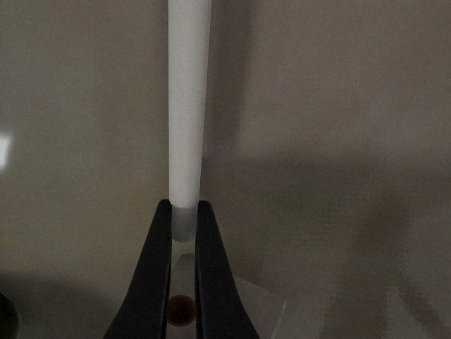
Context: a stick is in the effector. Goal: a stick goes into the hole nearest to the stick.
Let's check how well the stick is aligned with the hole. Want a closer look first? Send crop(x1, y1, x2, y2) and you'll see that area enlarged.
crop(50, 119, 270, 339)
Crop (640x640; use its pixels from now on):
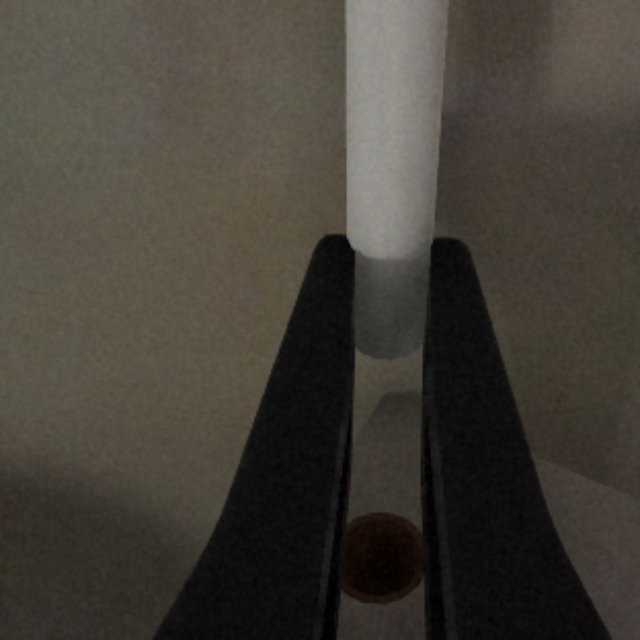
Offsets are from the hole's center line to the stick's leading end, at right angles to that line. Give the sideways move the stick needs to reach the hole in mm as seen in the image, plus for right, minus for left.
-0.7 mm
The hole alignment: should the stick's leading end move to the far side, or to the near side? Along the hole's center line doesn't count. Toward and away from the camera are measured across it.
Near side
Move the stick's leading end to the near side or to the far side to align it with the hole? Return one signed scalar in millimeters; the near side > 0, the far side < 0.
3.2
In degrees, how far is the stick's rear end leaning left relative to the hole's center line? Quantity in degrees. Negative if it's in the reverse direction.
-1
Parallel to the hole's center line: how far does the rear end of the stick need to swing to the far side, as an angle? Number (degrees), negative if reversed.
0
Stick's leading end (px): (387, 332)
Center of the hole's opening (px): (378, 556)
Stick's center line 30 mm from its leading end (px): (394, 108)
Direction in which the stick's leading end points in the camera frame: [-0.08, 0.72, 0.69]
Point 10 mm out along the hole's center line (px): (379, 512)
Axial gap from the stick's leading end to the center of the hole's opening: 38.5 mm
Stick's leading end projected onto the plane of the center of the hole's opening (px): (385, 532)
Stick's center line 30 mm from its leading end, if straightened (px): (390, 107)
